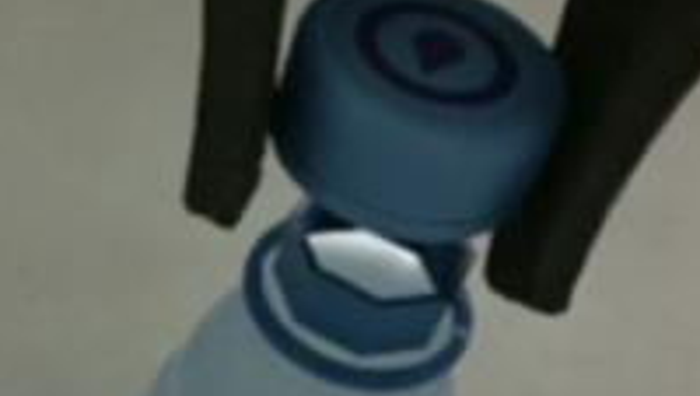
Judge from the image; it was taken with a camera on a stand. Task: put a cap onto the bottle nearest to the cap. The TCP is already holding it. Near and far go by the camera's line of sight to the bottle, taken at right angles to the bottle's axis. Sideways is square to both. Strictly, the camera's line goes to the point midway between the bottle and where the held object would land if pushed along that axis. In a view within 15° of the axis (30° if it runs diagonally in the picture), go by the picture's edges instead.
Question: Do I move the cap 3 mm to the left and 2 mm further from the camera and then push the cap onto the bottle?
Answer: Not yet. That move goes the wrong way. Move the cap 3 mm to the right and 2 mm further from the camera. Then push it straight on.
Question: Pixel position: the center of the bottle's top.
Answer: [383, 235]
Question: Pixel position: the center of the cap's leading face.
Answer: [397, 147]
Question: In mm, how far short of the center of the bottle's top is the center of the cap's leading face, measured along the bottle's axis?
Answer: 15 mm
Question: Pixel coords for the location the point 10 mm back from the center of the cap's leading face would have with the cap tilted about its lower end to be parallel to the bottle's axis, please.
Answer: [426, 76]
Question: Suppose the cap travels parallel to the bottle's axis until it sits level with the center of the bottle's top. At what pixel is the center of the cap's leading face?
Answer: [361, 237]
